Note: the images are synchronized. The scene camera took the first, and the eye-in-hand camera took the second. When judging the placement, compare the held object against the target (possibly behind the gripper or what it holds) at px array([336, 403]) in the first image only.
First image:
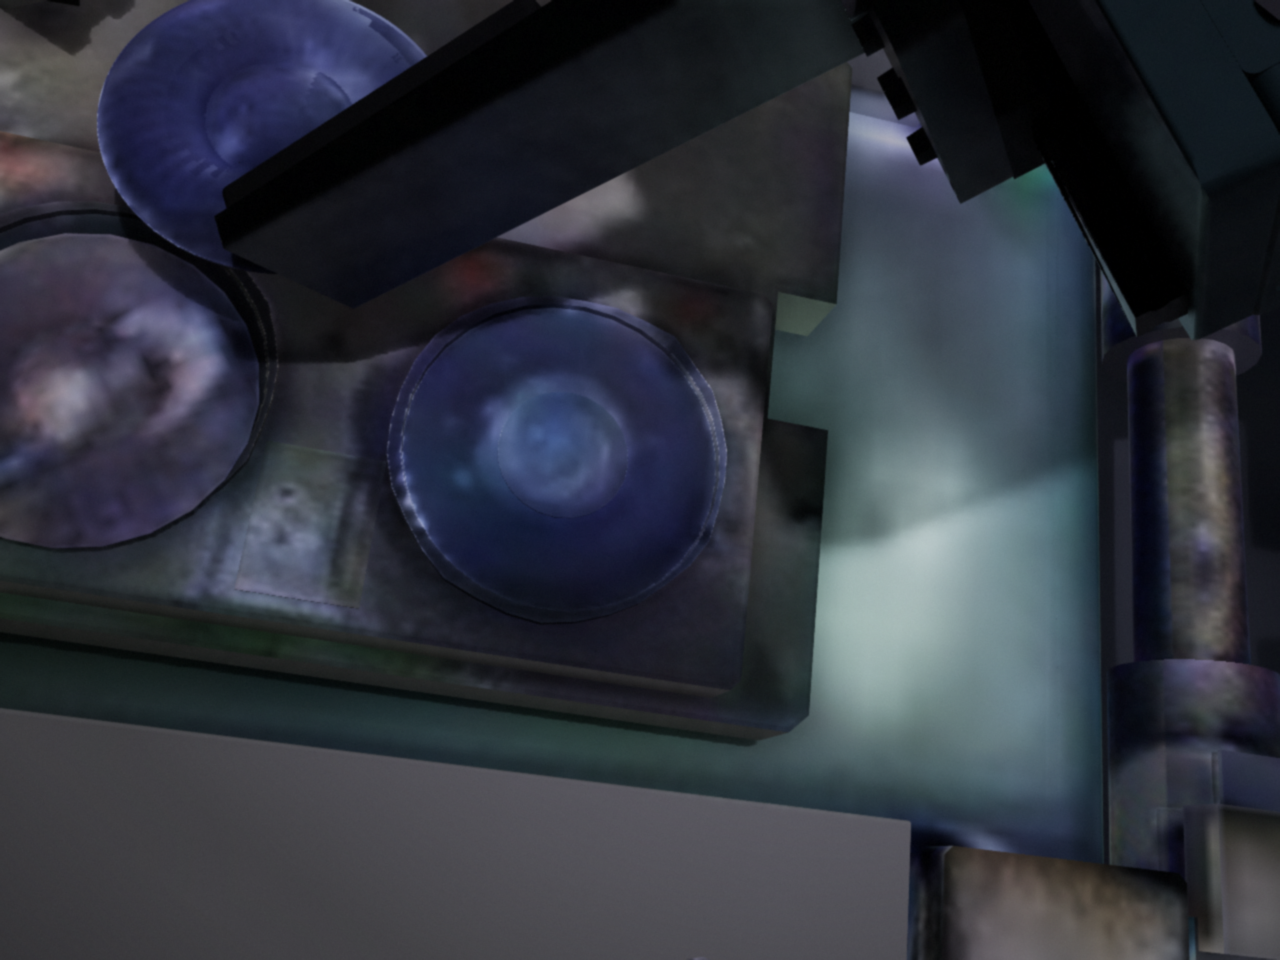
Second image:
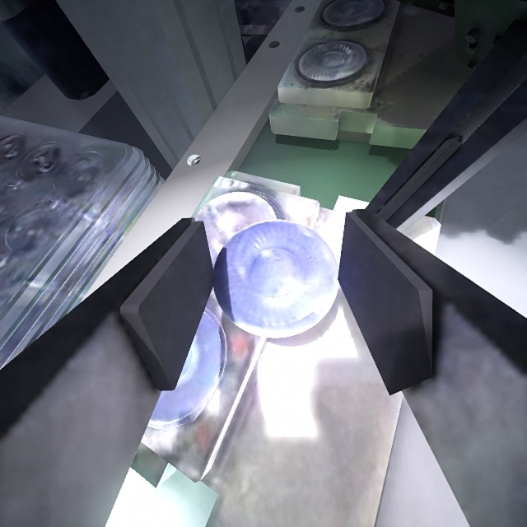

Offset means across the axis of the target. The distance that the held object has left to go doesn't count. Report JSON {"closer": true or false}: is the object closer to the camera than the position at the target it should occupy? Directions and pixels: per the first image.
{"closer": false}
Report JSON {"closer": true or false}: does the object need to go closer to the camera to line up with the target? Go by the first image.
{"closer": true}
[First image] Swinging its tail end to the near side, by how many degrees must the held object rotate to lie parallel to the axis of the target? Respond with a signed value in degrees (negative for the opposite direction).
5
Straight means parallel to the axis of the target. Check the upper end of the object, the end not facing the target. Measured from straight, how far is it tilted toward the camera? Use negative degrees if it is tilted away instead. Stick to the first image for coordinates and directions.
-5°
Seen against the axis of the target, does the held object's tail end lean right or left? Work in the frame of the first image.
Left
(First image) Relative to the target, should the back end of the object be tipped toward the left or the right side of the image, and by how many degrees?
Toward the right side, 2 degrees
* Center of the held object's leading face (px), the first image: [282, 123]
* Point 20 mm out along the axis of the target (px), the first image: [337, 349]
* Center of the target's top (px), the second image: [209, 289]
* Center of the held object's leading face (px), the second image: [274, 272]
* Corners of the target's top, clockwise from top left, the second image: [216, 174], [321, 200], [197, 488], [76, 395]
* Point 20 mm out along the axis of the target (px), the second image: [189, 274]
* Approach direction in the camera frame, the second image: [0.16, 0.39, 0.91]
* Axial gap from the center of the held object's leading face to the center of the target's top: 19.4 mm
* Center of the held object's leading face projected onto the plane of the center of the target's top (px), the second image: [279, 288]
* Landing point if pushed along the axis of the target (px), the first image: [287, 197]
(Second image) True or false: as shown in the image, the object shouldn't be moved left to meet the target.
False
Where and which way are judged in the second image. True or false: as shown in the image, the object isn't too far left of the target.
True
